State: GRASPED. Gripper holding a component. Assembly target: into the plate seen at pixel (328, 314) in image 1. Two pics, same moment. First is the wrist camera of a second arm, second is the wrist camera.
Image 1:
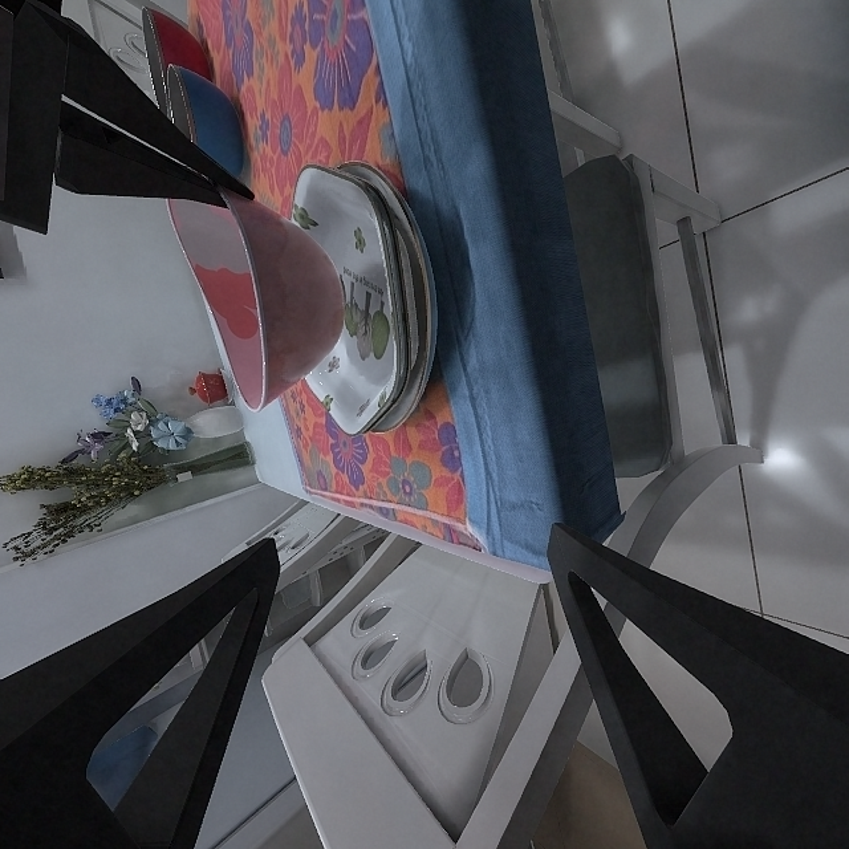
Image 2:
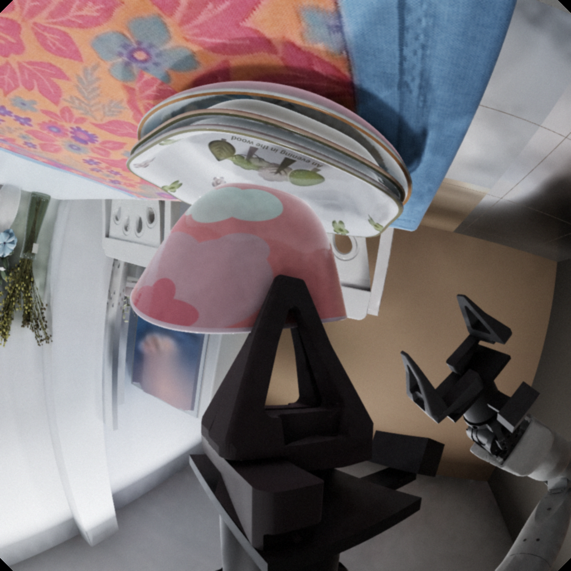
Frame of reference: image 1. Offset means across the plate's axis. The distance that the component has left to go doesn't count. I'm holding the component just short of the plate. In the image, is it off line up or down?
up
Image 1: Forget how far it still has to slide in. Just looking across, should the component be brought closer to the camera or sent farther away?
farther away
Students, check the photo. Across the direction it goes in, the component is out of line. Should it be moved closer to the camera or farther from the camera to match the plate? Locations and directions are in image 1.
Farther
